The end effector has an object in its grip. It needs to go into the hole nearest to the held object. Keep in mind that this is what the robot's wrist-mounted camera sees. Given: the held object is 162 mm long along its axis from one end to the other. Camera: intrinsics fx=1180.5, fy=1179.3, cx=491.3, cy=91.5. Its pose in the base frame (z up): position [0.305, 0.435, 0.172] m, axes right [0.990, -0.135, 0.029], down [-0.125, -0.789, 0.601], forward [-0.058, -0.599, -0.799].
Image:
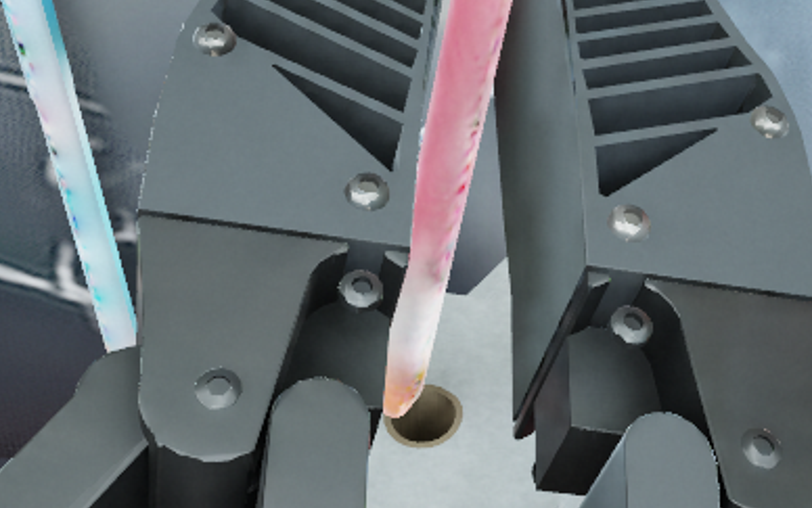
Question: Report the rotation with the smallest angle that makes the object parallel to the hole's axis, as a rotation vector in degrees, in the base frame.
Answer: [7, -1, 12]

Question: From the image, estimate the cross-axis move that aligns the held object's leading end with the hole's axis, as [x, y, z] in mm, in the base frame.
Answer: [4.3, -0.6, -2.2]

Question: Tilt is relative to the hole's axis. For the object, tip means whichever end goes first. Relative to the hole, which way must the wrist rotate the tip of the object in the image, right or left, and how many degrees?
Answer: Right, 12 degrees

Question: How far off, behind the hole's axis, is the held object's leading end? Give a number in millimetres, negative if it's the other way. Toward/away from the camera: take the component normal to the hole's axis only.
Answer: -1.8

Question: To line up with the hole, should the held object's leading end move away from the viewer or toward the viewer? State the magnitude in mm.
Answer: Away, 1.8 mm

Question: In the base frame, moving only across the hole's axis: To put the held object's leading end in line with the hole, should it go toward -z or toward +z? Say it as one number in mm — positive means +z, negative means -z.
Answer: -2.2

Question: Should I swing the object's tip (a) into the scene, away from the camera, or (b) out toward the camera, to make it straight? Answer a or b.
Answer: a
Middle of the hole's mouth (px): (423, 415)
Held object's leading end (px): (393, 407)
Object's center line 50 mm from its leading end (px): (452, 130)
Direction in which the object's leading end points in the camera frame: [-0.19, 0.85, 0.49]
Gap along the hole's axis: 4.8 mm
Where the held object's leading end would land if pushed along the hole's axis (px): (394, 427)
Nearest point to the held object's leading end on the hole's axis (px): (422, 395)
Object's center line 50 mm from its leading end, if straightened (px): (371, 152)
